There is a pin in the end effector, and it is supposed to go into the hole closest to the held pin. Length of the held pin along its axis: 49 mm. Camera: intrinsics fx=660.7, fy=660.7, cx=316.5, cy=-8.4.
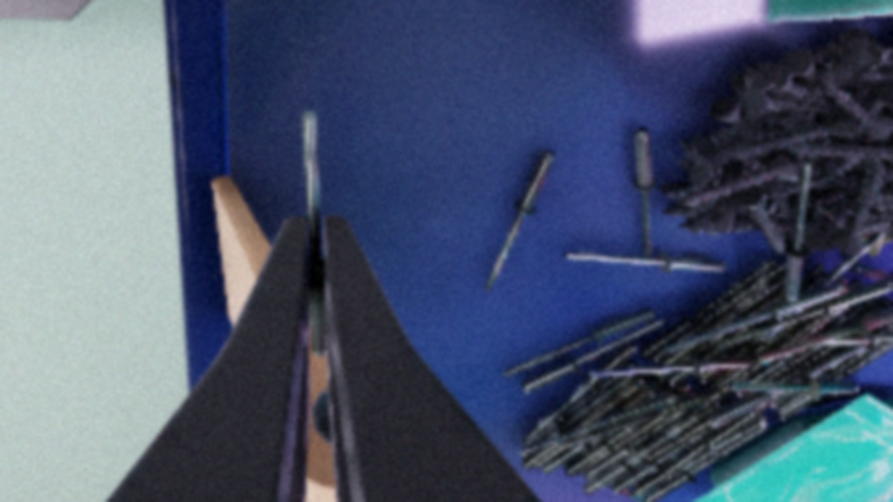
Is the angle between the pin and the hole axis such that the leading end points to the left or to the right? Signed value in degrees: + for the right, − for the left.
0

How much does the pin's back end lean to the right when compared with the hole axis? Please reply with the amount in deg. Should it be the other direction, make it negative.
0

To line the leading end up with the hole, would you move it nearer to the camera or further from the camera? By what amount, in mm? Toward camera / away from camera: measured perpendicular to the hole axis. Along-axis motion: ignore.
Nearer, 3.7 mm

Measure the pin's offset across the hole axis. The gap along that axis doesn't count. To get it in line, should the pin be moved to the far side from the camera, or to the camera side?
To the camera side, 3.7 mm.

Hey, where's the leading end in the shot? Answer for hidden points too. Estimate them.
(321, 351)

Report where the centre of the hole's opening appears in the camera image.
(341, 414)

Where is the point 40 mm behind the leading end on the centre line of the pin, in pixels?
(311, 162)

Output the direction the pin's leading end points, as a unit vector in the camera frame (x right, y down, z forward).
[0.04, 0.91, 0.42]

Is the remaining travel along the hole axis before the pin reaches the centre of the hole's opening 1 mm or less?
No

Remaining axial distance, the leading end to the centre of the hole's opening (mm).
11.1 mm

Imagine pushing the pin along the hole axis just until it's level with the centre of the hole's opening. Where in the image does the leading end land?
(322, 393)

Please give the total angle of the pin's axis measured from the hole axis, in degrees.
1°
